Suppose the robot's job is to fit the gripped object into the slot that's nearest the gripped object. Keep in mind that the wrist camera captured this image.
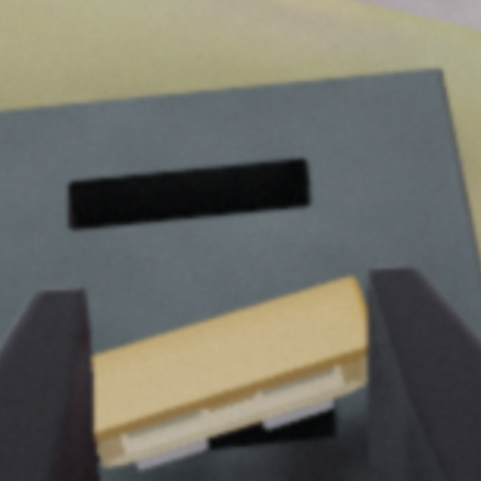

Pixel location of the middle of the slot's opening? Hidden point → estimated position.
[203, 419]
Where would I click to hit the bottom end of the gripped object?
[236, 435]
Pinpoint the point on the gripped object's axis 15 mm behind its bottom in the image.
[225, 368]
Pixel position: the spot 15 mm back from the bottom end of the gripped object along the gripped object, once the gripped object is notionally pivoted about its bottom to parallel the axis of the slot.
[223, 324]
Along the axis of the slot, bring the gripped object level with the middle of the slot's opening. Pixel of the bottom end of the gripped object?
[237, 446]
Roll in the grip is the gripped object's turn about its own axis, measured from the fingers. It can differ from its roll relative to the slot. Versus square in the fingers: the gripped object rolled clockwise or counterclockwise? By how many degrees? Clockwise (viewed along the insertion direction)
counterclockwise, 13 degrees
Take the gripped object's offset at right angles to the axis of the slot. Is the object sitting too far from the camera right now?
No
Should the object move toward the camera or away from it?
away
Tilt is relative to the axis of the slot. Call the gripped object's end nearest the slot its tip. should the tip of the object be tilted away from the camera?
no
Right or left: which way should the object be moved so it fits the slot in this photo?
left
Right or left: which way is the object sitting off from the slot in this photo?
right
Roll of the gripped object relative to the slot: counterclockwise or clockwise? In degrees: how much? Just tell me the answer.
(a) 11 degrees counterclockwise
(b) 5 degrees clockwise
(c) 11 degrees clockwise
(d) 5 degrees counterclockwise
a
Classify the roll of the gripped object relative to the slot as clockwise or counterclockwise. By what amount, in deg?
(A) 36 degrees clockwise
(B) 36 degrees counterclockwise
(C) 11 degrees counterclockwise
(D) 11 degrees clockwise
C
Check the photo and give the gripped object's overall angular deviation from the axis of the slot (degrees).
11 degrees
